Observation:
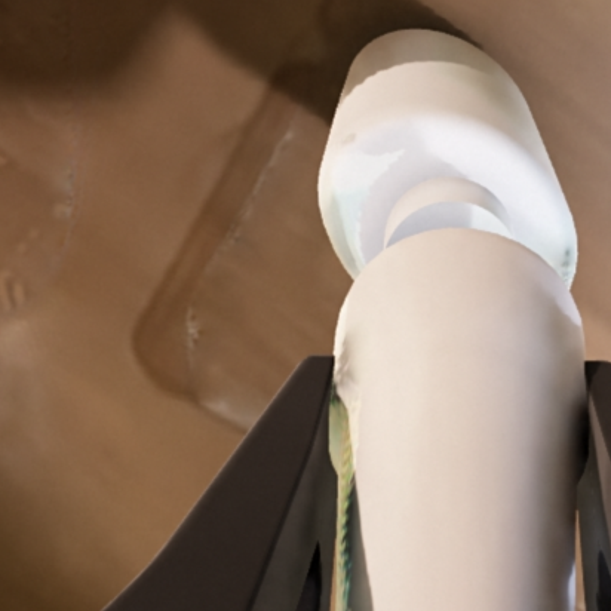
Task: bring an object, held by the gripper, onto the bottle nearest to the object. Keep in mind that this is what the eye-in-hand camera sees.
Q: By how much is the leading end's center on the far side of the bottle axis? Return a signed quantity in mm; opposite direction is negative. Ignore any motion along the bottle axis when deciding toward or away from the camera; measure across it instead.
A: -1
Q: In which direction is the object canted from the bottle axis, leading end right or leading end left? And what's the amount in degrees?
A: Right, 4°
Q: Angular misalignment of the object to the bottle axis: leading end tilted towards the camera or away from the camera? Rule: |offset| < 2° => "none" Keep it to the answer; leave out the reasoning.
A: Towards
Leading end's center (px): (460, 332)
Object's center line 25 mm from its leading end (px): (453, 544)
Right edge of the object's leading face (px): (582, 328)
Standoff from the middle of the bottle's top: 16 mm
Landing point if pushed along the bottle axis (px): (455, 262)
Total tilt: 10°
